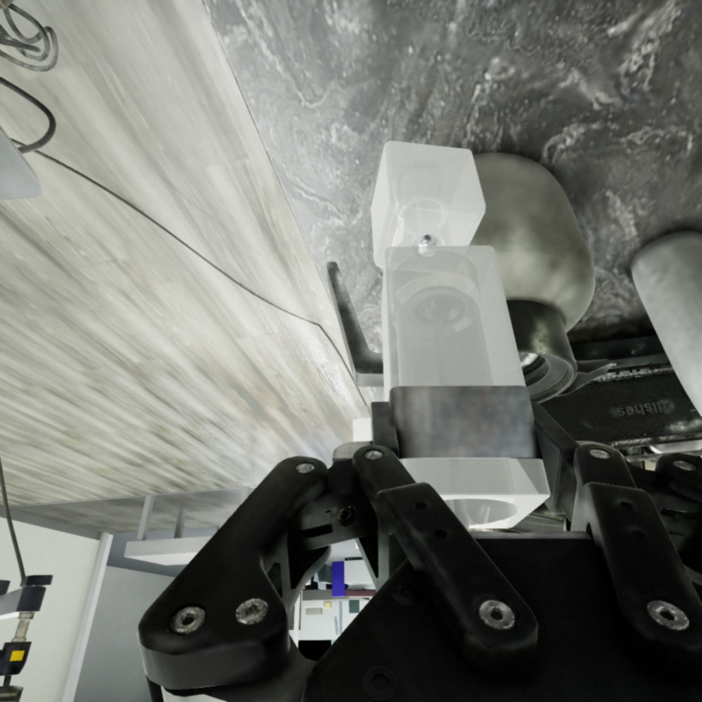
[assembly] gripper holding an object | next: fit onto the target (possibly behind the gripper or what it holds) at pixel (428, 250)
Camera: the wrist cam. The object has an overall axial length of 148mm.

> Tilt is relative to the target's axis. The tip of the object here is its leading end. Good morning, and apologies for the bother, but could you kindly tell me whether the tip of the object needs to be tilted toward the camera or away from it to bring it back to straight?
Toward
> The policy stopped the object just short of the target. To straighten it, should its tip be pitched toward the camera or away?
Its tip should be pitched toward the camera.
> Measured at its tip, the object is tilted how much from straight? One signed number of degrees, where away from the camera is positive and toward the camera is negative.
+2°
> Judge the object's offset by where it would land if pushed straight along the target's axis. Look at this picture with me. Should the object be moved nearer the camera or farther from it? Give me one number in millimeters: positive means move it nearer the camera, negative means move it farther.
-2 mm
